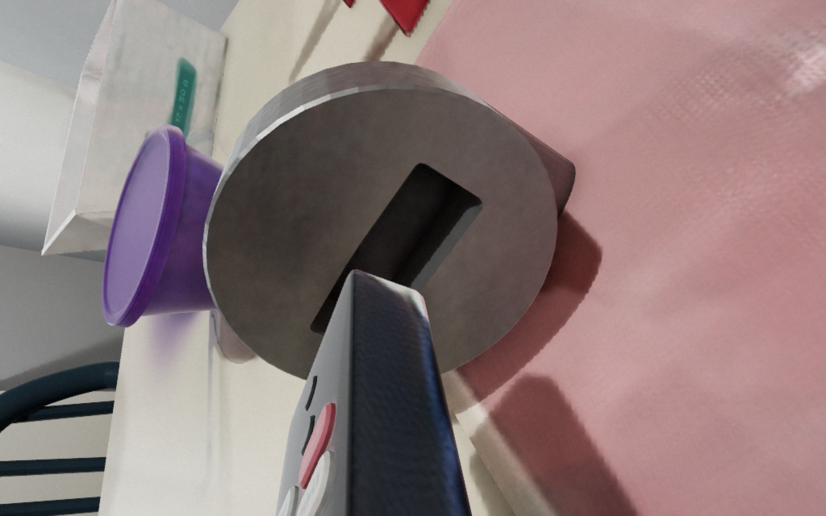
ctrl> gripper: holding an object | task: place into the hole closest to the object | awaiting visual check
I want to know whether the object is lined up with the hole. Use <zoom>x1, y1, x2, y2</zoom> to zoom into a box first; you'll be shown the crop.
<zoom>140, 6, 650, 516</zoom>
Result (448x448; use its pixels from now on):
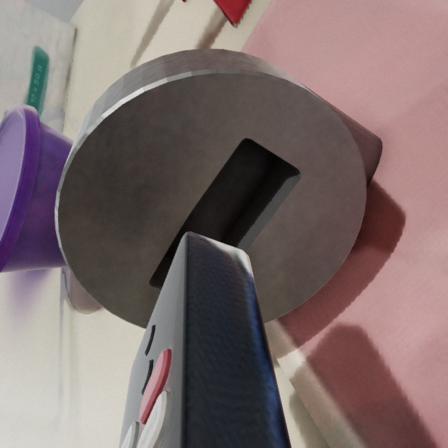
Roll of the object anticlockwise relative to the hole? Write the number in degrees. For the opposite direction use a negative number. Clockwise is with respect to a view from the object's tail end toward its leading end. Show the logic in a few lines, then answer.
Across its leading end, its midline runs from (155, 301) to (214, 315)
Matched to the hole, that would run from (158, 297) to (212, 319)
So it's rolled about 11° anticlockwise
Answer: 11
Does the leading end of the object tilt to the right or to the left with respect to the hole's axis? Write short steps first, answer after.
Leading end at (185, 308)
20 mm back along its center line: (184, 379)
If it were straight, that would be at (194, 382)
The difference has a component of 9.1 px to the left
At about 5.36 px/mm, that's 9.1 / 5.36 = 1.7 mm
Its tail end leans asin(1.7 / 20) = 5° that way, so its leading end points to the right
Answer: Right
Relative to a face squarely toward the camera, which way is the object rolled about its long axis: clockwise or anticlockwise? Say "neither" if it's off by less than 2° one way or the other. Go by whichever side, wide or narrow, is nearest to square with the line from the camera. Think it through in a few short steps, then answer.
Across its leading end, its midline runs from (155, 301) to (214, 315)
Square to the camera, that would run from (154, 308) to (216, 308)
So it's rolled about 18° clockwise
Answer: Clockwise
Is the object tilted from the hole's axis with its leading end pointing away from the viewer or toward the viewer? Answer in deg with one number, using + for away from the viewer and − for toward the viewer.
4
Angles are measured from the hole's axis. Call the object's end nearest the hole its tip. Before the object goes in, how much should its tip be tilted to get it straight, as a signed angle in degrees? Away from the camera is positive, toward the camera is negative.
-4°
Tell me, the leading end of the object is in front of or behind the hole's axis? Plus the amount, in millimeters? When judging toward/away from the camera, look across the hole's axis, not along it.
Behind, 8.0 mm
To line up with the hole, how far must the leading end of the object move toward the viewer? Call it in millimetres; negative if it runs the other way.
8.0
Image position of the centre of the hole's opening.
(221, 230)
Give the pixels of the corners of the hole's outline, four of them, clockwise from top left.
(242, 134), (306, 171), (205, 304), (144, 284)
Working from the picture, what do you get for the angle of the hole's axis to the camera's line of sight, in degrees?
35°
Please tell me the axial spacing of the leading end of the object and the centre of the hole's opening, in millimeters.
16.9 mm
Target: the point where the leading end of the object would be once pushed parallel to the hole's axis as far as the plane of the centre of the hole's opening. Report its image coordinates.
(180, 263)
